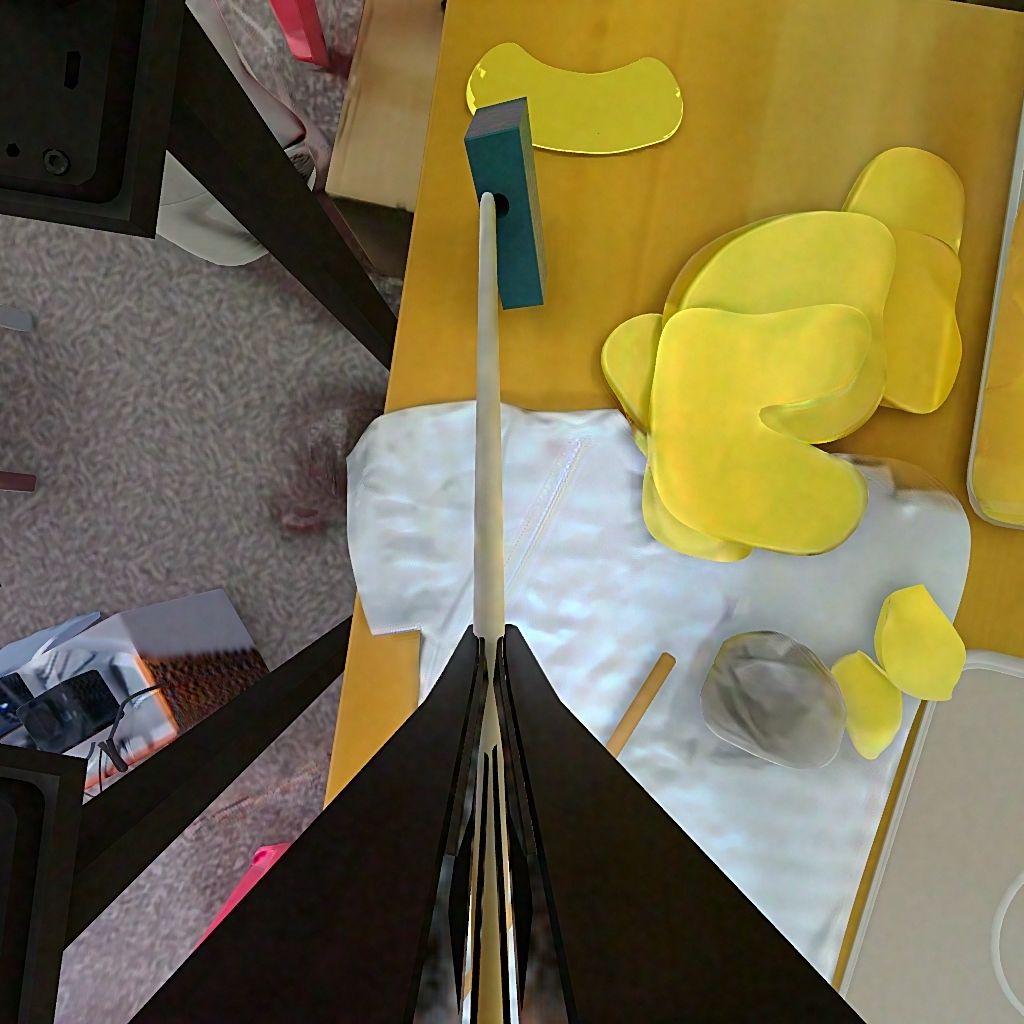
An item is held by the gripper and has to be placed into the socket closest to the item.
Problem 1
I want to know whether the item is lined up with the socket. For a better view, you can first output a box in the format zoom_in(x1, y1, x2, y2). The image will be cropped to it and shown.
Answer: zoom_in(420, 150, 550, 280)
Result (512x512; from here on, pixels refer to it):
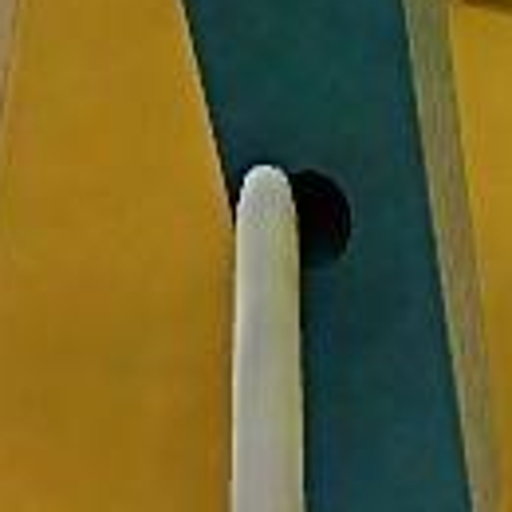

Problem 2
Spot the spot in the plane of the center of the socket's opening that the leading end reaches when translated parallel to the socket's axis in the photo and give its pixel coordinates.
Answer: (276, 148)

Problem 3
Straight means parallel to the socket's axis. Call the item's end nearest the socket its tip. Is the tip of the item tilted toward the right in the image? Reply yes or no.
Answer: no

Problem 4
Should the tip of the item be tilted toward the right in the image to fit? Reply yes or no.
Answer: yes

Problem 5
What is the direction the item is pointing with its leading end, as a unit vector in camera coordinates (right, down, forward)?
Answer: [-0.02, -0.96, 0.27]

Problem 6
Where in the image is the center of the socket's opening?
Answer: (309, 221)

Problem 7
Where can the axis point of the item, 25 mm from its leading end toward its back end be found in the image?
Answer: (267, 415)

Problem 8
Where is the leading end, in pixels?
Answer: (266, 182)

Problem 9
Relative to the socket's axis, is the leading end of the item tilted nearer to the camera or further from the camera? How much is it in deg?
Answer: nearer, 11.0°

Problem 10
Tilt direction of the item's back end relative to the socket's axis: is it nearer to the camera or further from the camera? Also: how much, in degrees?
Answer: further, 11.0°

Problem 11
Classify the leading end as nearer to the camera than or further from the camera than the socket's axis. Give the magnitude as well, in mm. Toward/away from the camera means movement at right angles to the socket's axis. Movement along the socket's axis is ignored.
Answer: nearer, 4 mm

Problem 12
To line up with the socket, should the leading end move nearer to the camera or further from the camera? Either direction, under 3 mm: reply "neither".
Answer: further

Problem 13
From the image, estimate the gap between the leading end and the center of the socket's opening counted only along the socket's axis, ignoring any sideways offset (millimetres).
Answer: 6 mm

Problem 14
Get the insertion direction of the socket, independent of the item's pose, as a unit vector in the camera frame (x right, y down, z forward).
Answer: [0.10, -0.86, 0.50]
